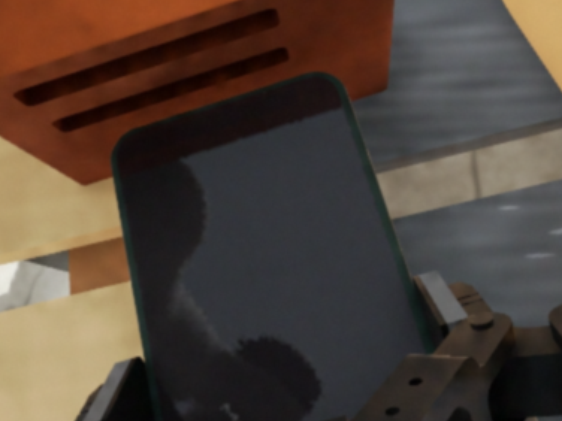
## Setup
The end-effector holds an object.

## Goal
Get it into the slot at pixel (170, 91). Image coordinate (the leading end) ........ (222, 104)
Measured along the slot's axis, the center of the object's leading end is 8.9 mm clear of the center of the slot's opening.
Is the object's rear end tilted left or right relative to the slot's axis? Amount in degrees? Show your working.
Leading end at (222, 104)
50 mm back along its center line: (257, 241)
If it were straight, that would be at (262, 245)
The difference has a component of 4.0 px left
At about 3.21 px/mm, that's 4.0 / 3.21 = 1.2 mm
Its rear end leans asin(1.2 / 50) = 1° that way, so its leading end points right
So: 1° left
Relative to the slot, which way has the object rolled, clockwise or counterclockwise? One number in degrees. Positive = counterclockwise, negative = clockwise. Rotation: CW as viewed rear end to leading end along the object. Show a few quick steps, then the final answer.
Across its leading end, its midline runs from (125, 135) to (322, 73)
Matched to the slot, that would run from (125, 135) to (322, 73)
So it's rolled about 0°
So: 0
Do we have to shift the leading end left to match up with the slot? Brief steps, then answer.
Leading end at (222, 104), slot at (170, 91)
Gap along the axis ≈ 8.9 mm
Pushed straight in, it lands at (216, 81)
Its miss has a component of 46.4 px right
Scale that way ≈ 2.98 px/mm
Offset = 46.4 / 2.98 = 15.6 mm
So: Yes
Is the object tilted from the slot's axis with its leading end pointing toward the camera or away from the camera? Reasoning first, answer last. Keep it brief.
If it were straight, the object would be seen about 66° from end-on
It's seen about 59° from end-on
Its rear end leans 66 - 59 = 7° toward the camera, so its leading end points away from the camera
So: Away
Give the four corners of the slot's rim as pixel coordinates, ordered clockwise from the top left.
(48, 122), (286, 45), (290, 60), (63, 133)
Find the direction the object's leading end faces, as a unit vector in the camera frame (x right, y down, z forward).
[-0.24, -0.90, 0.37]
